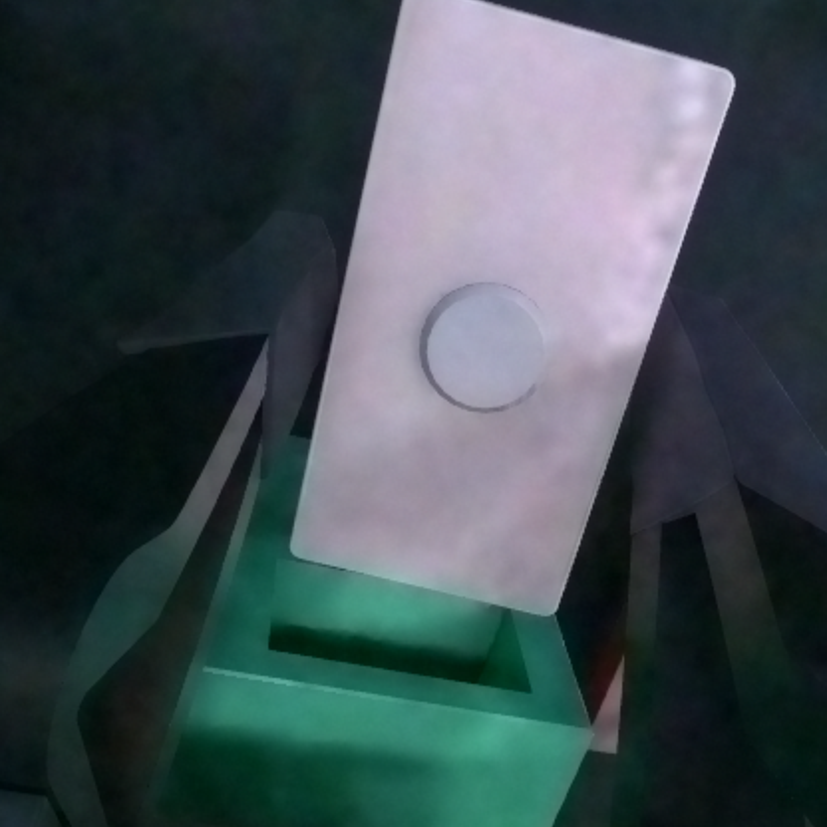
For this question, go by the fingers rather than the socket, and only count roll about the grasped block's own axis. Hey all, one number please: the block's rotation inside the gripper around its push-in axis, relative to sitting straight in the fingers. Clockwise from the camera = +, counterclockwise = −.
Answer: 5°
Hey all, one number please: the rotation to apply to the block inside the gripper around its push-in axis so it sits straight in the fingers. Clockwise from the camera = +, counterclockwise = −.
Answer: -5°
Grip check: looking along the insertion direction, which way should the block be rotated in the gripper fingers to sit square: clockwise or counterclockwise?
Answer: Counterclockwise
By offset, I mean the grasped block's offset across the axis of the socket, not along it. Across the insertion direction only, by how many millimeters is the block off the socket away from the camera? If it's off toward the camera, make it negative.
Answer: -10.8 mm
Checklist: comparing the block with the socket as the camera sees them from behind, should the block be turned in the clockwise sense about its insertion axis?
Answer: No
